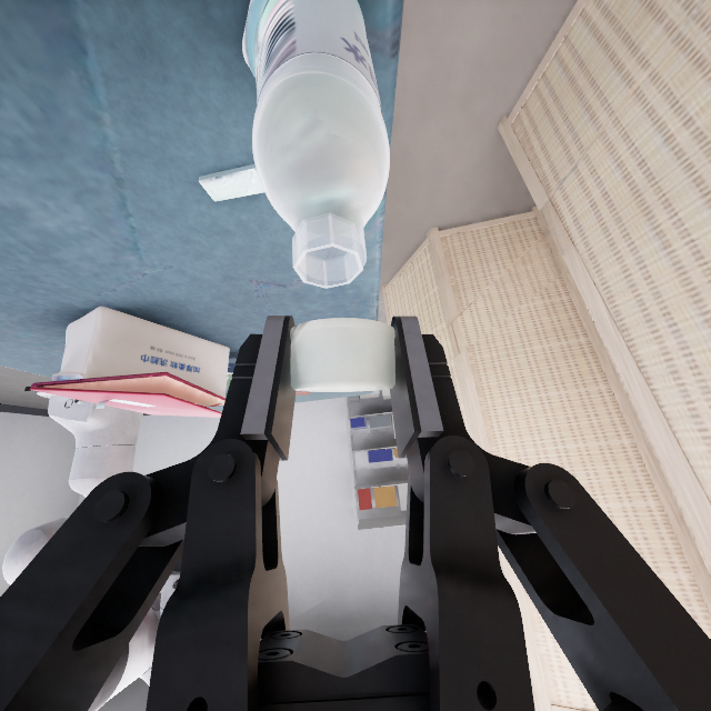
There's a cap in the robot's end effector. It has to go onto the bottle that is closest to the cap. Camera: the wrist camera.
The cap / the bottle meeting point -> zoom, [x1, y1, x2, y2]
[100, 130, 400, 430]
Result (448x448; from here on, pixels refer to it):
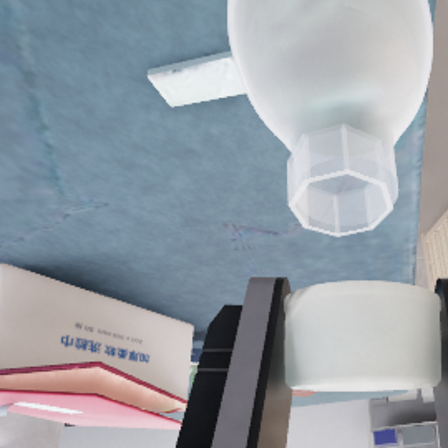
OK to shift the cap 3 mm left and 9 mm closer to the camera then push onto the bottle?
No. That move goes the wrong way. Tilt the cap's tail end 4° right and 9° closer to the camera, pivoting on its leading end. Shift the cap 3 mm left and 9 mm farther from the camera. Then guide it straight on.
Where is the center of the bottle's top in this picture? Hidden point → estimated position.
(342, 206)
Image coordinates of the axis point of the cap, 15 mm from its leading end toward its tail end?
(363, 377)
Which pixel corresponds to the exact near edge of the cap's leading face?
(361, 280)
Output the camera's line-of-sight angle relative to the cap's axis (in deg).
75°
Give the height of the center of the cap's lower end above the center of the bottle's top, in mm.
31 mm
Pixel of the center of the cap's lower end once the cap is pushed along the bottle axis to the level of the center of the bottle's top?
(351, 181)
